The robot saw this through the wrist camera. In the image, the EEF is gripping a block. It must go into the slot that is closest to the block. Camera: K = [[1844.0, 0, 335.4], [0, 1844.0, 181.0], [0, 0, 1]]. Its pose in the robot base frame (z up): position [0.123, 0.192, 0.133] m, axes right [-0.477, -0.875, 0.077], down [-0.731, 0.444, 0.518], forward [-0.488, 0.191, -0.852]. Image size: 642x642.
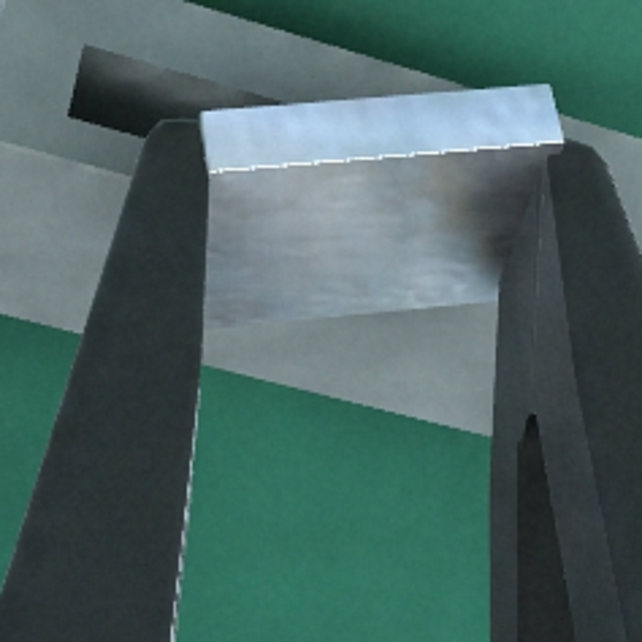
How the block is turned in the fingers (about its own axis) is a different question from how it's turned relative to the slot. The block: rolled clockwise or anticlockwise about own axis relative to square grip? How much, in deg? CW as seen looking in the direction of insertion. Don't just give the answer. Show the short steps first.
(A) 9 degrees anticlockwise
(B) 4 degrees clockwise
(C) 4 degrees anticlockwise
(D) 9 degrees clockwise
Across its leading end, its midline runs from (195,302) to (499,273)
Square in the fingers, that would run from (194,281) to (502,295)
So it's rolled about 9° anticlockwise
So: A
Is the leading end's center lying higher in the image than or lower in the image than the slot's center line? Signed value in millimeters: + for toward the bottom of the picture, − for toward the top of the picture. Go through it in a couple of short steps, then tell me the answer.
Leading end at (349,288), slot at (229,123)
Gap along the axis ≈ 4.8 mm
Pushed straight in, it lands at (324,312)
Its miss has a component of 175.2 px toward the bottom of the picture
Scale that way ≈ 13.66 px/mm
Offset = 175.2 / 13.66 = 12.8 mm
So: +12.8
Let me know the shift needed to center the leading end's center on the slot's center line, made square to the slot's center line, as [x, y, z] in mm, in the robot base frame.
[10.8, 0.7, -9.8]
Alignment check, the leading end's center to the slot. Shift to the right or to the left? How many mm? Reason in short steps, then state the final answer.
Leading end at (349,288), slot at (229,123)
Gap along the axis ≈ 4.8 mm
Pushed straight in, it lands at (324,312)
Its miss has a component of 99.1 px to the right
Scale that way ≈ 14.32 px/mm
Offset = 99.1 / 14.32 = 6.9 mm
So: Left, 6.9 mm
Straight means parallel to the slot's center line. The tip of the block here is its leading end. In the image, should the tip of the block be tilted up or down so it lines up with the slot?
up
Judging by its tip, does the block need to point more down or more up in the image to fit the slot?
up
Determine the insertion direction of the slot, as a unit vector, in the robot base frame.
[-0.54, 0.63, -0.55]
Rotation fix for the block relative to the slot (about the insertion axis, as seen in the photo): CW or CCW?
CW
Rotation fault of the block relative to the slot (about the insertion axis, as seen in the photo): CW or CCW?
CCW
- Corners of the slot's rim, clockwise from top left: (83,43), (381,130), (371,202), (67,116)
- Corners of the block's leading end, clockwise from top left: (191,275), (493,247), (505,300), (198,330)
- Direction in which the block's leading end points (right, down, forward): [-0.09, 0.50, 0.86]
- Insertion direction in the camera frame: [-0.34, 0.39, 0.86]
